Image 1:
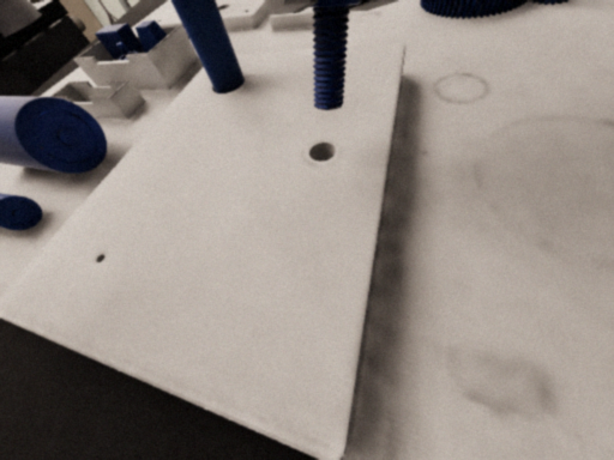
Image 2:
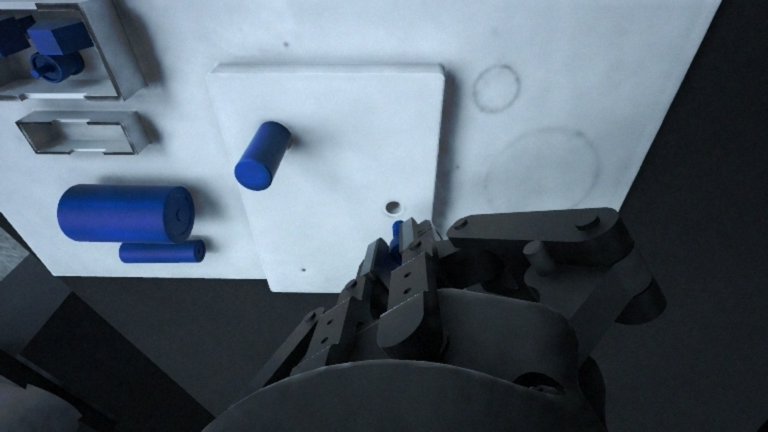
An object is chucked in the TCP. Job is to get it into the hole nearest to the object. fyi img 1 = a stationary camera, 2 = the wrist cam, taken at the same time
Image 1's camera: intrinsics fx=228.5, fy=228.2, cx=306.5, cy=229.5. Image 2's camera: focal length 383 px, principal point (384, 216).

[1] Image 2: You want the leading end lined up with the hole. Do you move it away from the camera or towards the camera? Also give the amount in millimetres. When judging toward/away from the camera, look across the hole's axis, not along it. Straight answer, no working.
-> Away, 0.1 mm
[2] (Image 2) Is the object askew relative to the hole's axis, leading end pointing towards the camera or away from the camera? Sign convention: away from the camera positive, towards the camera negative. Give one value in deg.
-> 14
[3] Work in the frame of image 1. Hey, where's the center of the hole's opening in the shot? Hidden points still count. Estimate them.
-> (322, 151)
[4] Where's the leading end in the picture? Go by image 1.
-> (328, 105)
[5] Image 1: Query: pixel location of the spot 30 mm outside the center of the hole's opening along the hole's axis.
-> (309, 49)
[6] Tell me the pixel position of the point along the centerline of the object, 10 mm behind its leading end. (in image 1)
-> (329, 61)
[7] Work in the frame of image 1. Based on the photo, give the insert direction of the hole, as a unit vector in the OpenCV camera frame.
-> [0.16, 0.50, 0.85]
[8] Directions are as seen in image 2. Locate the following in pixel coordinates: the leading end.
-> (400, 227)
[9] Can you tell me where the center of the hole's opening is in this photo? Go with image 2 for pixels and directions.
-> (393, 208)
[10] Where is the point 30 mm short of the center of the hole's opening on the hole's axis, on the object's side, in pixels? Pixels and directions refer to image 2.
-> (393, 245)
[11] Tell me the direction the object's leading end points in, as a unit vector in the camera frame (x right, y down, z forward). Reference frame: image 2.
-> [-0.02, -0.43, 0.90]
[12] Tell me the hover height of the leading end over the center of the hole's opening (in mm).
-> 16.4 mm
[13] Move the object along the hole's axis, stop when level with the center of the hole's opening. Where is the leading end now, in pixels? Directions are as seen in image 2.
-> (399, 207)
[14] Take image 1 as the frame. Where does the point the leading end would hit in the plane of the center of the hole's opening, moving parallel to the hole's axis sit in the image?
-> (332, 151)
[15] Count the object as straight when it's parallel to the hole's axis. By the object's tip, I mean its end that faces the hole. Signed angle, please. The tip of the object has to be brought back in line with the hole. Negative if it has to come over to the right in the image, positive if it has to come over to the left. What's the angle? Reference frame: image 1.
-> -7°
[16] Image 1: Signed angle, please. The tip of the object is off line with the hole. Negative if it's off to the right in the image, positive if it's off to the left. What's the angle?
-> 7°
